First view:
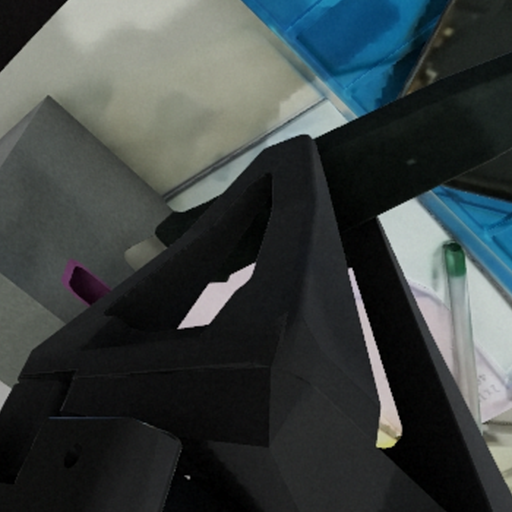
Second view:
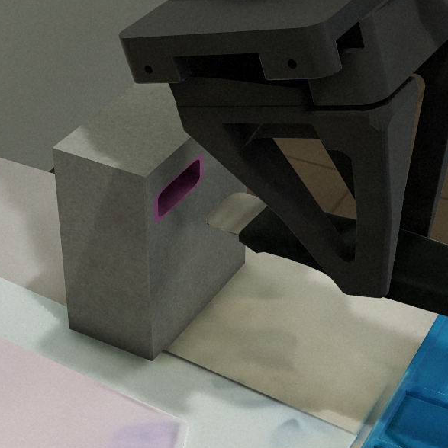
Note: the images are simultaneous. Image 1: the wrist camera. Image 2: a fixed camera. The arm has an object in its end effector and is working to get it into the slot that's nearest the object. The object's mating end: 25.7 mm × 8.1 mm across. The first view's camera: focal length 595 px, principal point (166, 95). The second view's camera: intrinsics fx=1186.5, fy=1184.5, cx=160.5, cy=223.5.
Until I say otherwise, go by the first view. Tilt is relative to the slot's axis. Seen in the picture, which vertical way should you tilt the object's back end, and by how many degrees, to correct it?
Up, 6°

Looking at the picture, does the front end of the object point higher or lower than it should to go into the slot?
higher

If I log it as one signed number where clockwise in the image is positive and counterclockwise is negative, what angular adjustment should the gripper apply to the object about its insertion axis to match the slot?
2°

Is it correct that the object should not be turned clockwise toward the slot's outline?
No

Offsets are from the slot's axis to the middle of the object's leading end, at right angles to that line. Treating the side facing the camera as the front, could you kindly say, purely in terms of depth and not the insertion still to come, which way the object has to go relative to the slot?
Toward the front

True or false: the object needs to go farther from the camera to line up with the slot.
False

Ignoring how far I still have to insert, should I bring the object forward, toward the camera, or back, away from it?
I should bring it forward.
